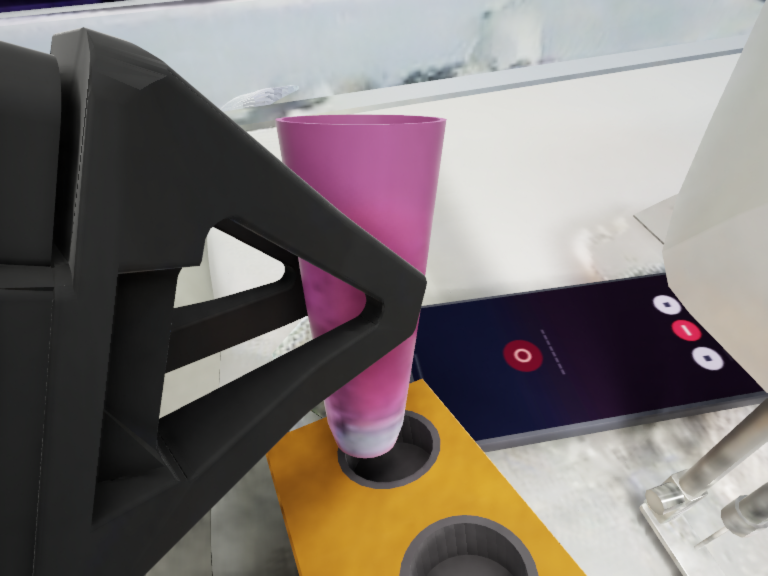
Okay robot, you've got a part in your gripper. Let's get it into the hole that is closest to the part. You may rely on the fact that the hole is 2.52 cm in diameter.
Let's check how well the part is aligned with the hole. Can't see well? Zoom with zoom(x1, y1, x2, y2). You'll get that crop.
zoom(200, 186, 590, 576)
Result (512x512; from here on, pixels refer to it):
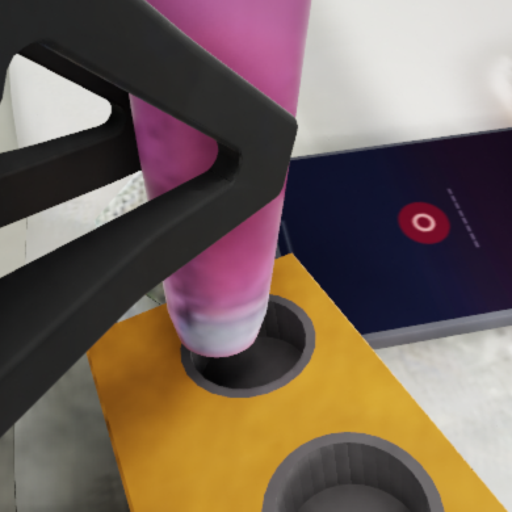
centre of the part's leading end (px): (217, 329)
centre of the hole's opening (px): (247, 340)
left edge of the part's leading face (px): (176, 333)
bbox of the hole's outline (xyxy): [189, 299, 305, 388]
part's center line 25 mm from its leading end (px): (216, 228)
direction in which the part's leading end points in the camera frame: [0.00, 0.92, 0.38]
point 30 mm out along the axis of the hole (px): (225, 229)
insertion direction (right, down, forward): [0.15, 0.87, 0.47]
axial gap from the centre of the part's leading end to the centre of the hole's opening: 4.5 mm
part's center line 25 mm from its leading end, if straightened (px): (197, 236)
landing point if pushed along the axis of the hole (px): (221, 344)
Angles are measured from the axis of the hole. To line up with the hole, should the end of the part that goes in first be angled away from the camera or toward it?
away
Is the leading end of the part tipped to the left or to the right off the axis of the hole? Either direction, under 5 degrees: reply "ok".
left
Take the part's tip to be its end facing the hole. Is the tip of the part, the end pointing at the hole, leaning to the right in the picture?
No
